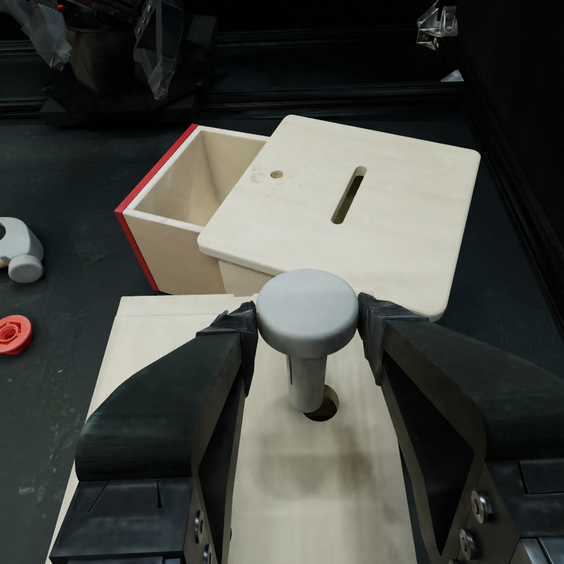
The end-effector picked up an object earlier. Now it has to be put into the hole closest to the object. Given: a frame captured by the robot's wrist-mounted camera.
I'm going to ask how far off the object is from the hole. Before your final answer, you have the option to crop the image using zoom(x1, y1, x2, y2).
zoom(210, 240, 390, 420)
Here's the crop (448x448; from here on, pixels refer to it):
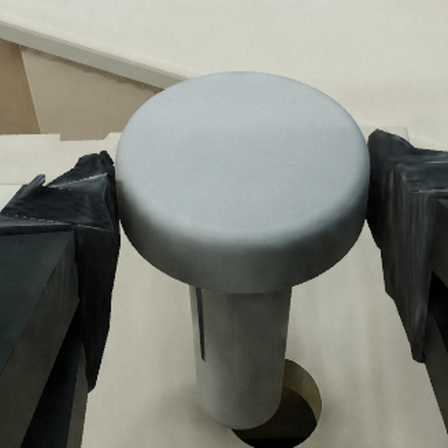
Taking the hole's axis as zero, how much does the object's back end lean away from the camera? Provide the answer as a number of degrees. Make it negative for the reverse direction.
12
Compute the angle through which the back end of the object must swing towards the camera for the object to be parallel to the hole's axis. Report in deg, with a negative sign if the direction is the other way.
12
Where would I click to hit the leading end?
[239, 394]
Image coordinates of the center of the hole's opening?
[272, 402]
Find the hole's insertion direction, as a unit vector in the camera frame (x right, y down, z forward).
[0.04, 0.61, 0.79]
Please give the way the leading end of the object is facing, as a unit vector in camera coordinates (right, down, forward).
[0.03, 0.76, 0.65]
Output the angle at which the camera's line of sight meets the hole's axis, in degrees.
22
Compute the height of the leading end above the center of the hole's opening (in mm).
2
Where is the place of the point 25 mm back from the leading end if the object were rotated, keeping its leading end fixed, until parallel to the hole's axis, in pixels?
[239, 326]
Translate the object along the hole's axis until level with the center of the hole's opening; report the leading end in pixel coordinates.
[239, 399]
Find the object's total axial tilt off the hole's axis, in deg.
12
